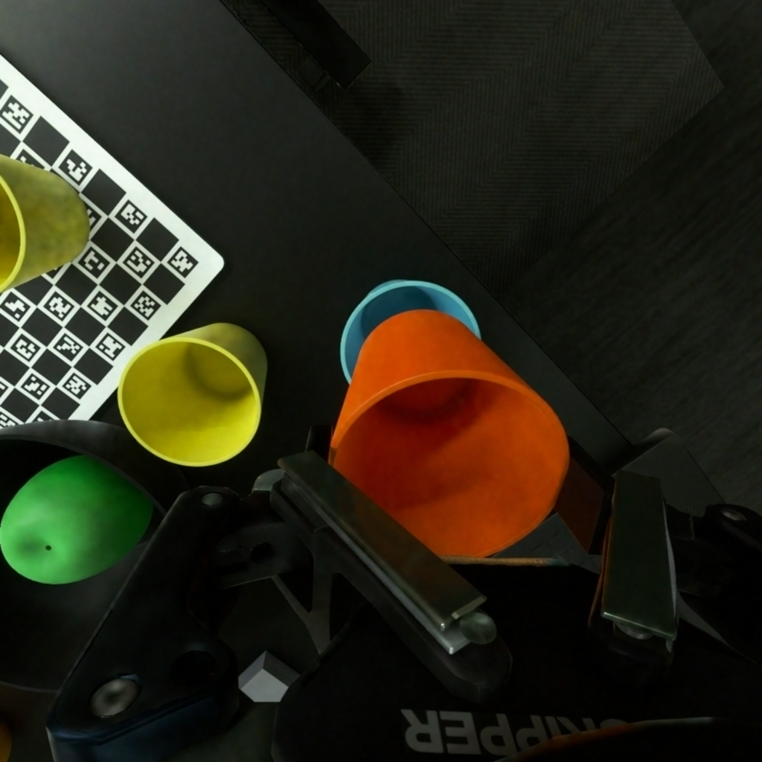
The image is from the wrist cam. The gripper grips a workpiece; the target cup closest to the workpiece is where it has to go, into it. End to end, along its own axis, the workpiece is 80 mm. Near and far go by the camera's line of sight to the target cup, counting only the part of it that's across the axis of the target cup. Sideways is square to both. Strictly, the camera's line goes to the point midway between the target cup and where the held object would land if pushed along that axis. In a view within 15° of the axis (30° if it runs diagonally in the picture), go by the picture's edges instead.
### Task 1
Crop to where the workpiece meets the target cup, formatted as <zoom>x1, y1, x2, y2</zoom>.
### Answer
<zoom>210, 220, 570, 580</zoom>
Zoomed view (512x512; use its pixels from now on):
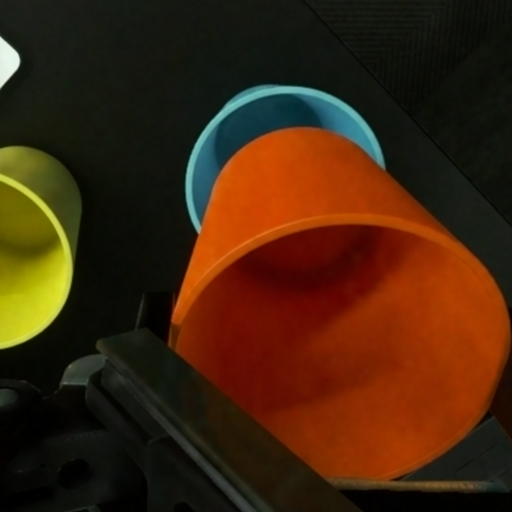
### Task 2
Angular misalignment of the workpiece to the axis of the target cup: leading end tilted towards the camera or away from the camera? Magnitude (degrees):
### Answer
towards, 8°
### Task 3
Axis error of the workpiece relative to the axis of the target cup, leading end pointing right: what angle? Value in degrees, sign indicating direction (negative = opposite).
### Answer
4
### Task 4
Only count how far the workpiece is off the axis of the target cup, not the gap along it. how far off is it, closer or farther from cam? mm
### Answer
closer, 5 mm
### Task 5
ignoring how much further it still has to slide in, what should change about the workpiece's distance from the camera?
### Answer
make it farther
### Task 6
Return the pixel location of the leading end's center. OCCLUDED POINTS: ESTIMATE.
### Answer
(297, 209)
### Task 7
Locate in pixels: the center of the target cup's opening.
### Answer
(286, 188)
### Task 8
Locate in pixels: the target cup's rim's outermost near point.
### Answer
(251, 100)
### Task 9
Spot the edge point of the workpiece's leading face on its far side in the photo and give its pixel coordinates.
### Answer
(325, 277)
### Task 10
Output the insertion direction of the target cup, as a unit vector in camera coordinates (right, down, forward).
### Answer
[-0.05, -0.34, 0.94]
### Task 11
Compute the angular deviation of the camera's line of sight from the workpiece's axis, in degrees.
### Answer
27°
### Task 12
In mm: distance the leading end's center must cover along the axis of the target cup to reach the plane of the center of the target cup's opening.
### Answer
41 mm
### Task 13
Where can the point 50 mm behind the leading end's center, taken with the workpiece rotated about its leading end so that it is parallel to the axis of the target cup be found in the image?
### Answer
(322, 269)
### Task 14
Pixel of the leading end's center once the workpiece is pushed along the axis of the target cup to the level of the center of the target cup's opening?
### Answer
(284, 176)
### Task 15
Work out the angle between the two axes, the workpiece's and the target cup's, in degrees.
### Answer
8°
